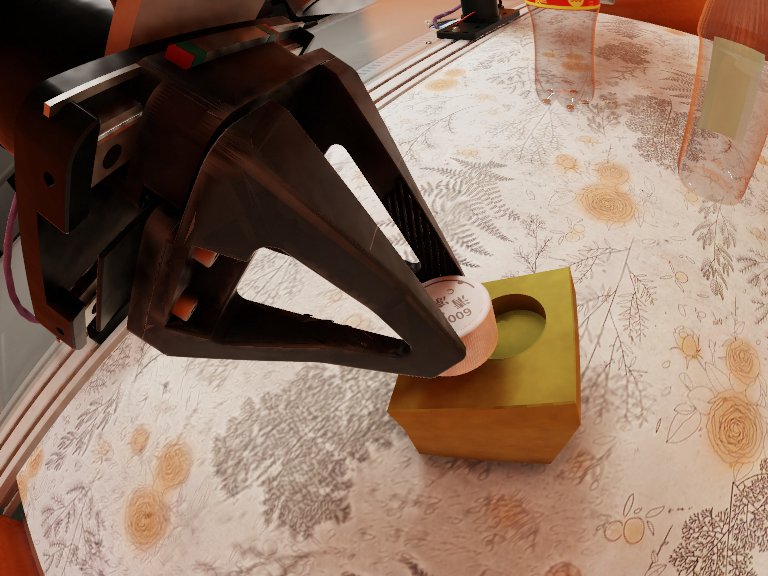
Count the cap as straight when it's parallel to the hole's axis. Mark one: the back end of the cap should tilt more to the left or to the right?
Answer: left
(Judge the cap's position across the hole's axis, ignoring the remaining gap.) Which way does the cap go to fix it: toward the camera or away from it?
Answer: Away from the camera, 9 mm.
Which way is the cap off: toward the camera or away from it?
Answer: Toward the camera, 9 mm.
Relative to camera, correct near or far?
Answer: Far
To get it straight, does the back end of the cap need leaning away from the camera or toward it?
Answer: Away from the camera
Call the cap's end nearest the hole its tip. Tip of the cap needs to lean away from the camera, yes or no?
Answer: No
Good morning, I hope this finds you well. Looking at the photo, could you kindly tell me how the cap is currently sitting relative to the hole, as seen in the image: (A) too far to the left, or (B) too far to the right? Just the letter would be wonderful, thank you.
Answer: A
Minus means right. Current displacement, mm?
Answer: 18 mm
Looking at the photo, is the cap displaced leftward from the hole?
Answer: Yes
